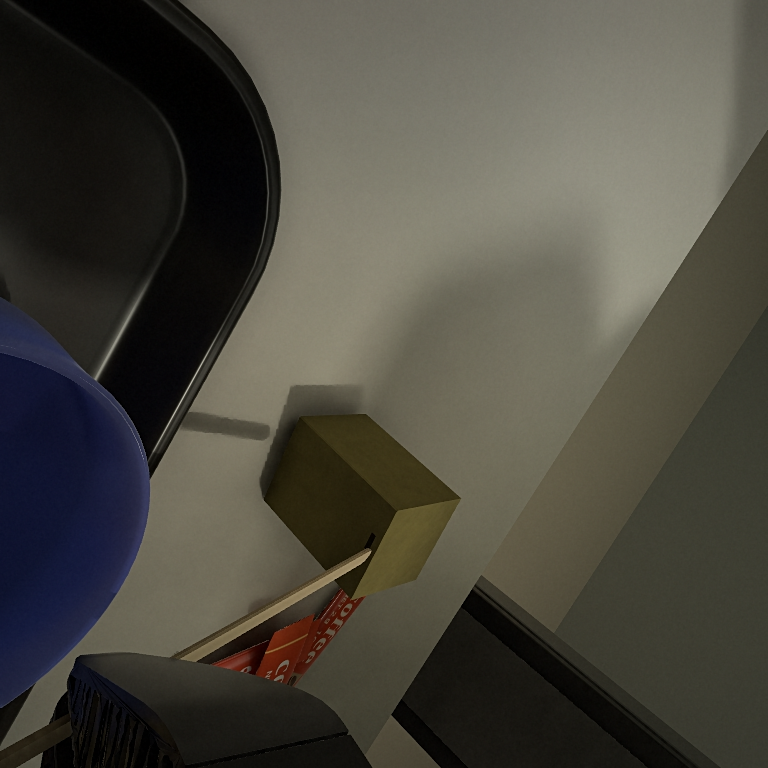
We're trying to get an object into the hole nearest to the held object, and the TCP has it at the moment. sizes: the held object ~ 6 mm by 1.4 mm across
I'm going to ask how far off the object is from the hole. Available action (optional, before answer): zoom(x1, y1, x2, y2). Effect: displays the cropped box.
zoom(300, 500, 420, 620)
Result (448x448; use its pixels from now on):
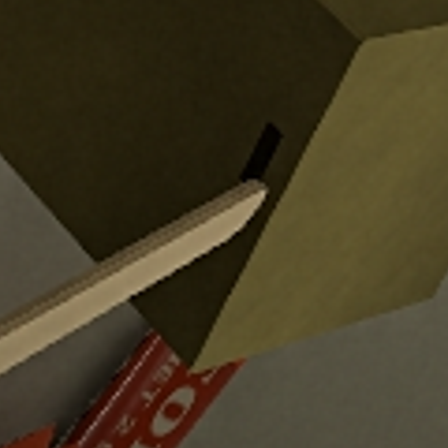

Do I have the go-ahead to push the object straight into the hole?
Not yet. Swing the object's rear end 7.1° up in the image and 16.0° away from the camera, pivoting on its leading end. Turn it 4.5° counterclockwise, as seen from its rear end. Move the object 3.6 mm up in the image. Then guide it straight in.
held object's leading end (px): (252, 201)
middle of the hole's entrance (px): (261, 156)
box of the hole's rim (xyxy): [238, 119, 284, 193]
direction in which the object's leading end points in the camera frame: [0.40, -0.02, 0.92]
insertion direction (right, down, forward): [0.65, 0.01, 0.76]
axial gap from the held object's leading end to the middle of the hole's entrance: 2.2 mm
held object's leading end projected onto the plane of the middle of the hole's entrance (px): (269, 197)
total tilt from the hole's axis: 17.5°
